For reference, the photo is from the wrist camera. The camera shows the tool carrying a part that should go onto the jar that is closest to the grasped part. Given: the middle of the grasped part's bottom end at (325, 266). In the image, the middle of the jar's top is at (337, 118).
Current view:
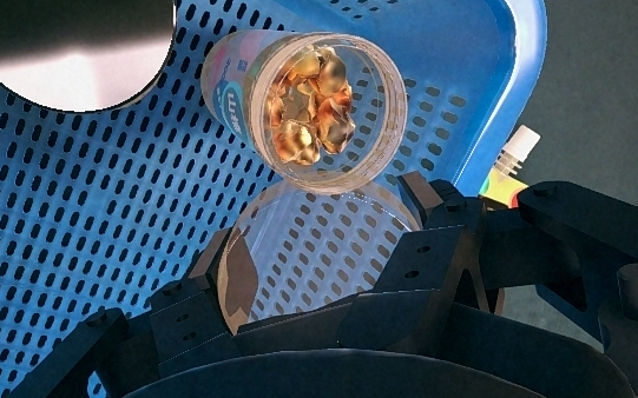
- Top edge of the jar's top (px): (339, 33)
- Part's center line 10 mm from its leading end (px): (325, 283)
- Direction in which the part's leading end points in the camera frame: [0.03, -0.36, 0.93]
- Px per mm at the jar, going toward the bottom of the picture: 2.9
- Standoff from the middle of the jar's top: 46.6 mm
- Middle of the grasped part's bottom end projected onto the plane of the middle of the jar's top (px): (274, 213)
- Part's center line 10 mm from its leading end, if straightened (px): (340, 282)
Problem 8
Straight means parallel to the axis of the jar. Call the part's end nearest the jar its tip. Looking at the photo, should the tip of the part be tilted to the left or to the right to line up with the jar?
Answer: To the left.
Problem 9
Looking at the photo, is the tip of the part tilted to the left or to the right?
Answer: To the right.
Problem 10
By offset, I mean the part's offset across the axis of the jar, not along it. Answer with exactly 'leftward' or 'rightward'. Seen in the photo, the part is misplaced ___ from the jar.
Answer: leftward
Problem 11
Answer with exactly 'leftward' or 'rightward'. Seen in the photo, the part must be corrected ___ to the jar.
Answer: rightward
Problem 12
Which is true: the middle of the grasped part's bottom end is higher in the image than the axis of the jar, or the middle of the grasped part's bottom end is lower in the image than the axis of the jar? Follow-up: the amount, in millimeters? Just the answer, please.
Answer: Lower, 31.4 mm
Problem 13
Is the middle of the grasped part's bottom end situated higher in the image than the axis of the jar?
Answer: No
